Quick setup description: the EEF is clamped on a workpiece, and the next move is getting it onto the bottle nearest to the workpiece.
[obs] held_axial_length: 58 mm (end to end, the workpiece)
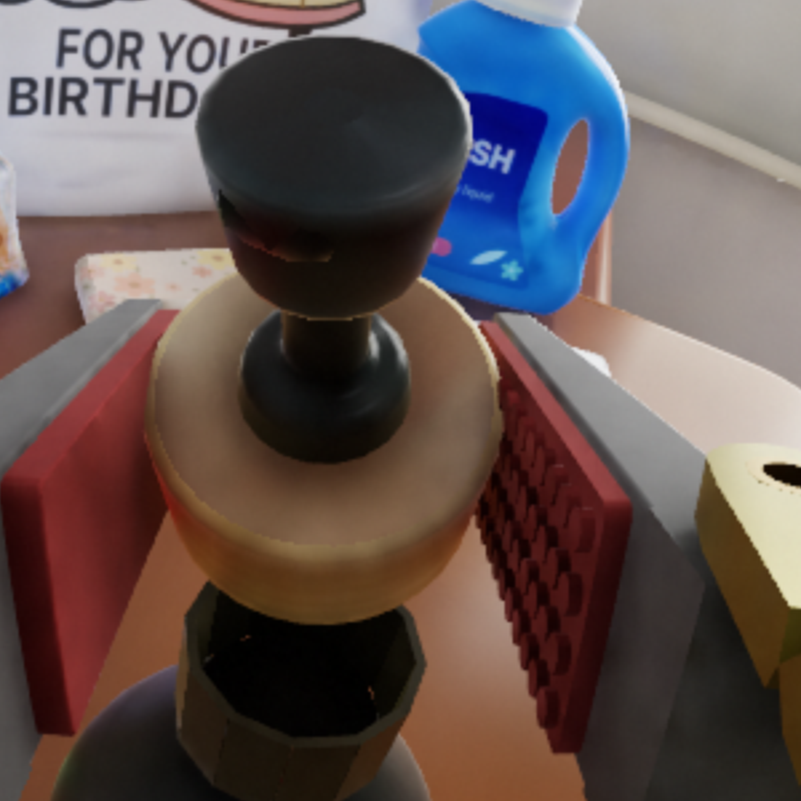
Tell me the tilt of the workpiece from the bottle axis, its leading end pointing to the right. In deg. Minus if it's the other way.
5

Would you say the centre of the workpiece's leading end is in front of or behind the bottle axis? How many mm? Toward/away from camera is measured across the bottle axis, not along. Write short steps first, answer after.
Leading end at (321, 481), bottle at (306, 641)
Gap along the axis ≈ 17.3 mm
Pushed straight on, it lands at (295, 572)
Its miss has a component of 63.4 px away from the viewer
Scale that way ≈ 5.78 px/mm
Offset = 63.4 / 5.78 = 11.0 mm
Answer: Behind, 11.0 mm

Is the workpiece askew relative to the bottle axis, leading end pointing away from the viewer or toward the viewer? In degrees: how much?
Away, 23°

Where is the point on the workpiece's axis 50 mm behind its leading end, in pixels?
(331, 187)

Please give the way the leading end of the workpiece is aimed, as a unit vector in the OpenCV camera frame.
[-0.05, 0.44, 0.90]

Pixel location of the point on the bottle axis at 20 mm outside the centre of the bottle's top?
(339, 536)
